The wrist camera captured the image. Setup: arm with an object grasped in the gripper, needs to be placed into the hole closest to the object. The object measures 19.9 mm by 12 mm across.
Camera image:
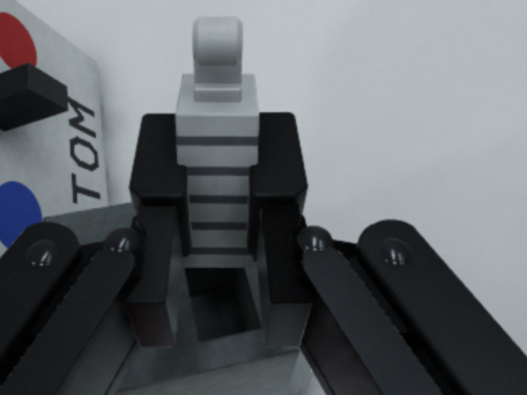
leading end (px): (218, 228)
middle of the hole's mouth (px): (219, 289)
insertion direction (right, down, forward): [0.01, 0.68, 0.74]
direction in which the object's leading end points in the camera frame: [0.00, 0.83, 0.55]
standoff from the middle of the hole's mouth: 29.5 mm
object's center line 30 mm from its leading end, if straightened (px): (217, 107)
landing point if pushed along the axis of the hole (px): (218, 300)

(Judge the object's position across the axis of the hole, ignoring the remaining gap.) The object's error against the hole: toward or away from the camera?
Toward

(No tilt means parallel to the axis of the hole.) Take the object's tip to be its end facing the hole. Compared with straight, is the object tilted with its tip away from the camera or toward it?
It's tilted with its tip toward the camera.

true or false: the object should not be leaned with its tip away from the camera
false

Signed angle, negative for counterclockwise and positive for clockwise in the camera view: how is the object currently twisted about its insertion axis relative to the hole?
13°

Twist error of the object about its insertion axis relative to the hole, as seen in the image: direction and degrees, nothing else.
clockwise 13°

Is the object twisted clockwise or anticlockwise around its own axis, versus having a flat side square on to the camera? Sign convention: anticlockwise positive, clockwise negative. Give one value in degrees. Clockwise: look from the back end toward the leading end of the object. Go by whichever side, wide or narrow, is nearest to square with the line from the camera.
-1
